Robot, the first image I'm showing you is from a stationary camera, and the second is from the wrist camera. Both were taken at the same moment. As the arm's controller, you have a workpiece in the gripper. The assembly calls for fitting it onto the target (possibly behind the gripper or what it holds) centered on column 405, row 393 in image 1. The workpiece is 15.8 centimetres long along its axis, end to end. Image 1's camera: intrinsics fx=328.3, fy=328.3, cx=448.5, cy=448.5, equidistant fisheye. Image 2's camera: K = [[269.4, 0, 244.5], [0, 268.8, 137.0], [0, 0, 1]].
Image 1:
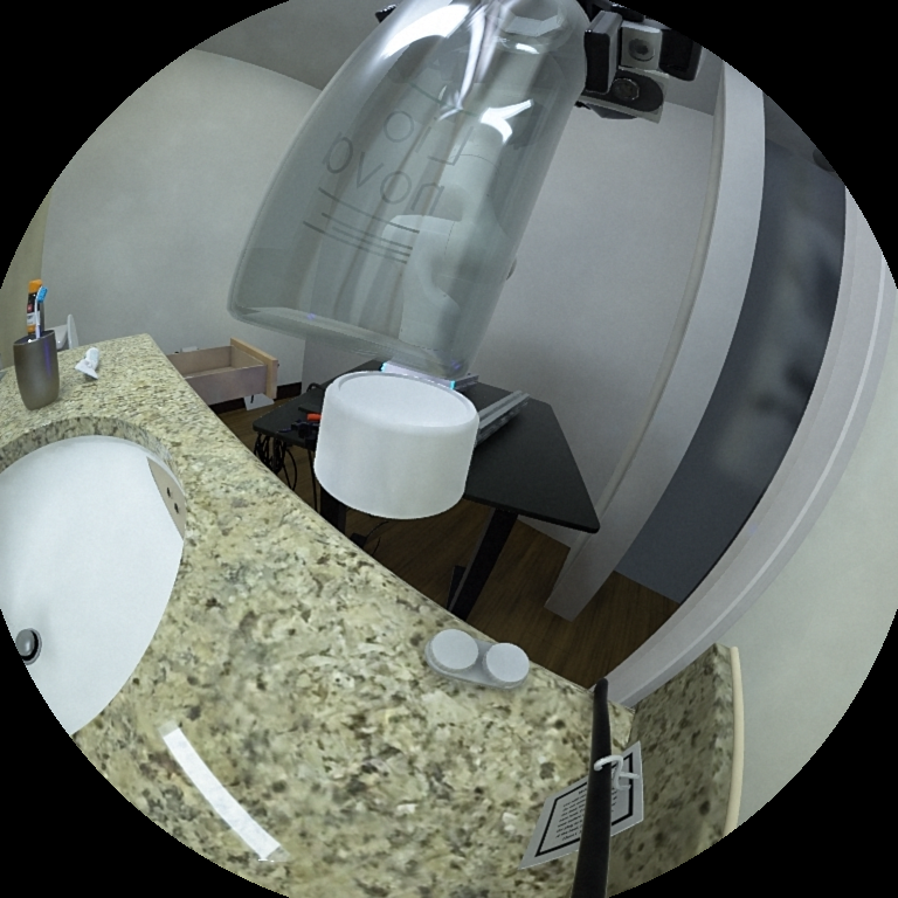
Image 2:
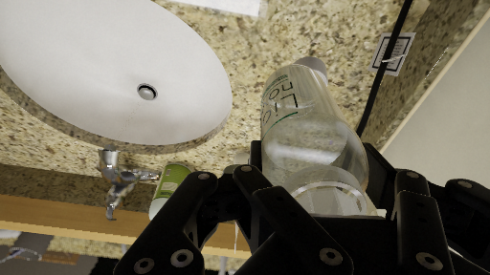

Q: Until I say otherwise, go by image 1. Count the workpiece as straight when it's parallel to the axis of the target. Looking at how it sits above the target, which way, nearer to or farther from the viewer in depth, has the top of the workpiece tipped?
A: Away from the viewer
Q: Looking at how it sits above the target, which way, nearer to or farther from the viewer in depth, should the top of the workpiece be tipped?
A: Toward the viewer
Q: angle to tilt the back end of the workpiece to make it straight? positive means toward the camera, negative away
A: +11°
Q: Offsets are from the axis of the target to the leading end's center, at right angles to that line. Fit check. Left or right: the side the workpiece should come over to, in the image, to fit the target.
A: Right
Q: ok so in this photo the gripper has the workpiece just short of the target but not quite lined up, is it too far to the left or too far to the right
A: too far to the left
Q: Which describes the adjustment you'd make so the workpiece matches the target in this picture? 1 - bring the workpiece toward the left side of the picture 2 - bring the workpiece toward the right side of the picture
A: 2
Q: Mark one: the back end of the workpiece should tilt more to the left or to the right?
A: left
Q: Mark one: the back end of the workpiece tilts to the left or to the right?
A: right
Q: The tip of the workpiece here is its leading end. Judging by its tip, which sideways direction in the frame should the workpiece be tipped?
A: Right
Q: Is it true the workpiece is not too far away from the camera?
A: No
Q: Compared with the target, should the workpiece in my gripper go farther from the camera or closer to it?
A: It should go closer to the camera.
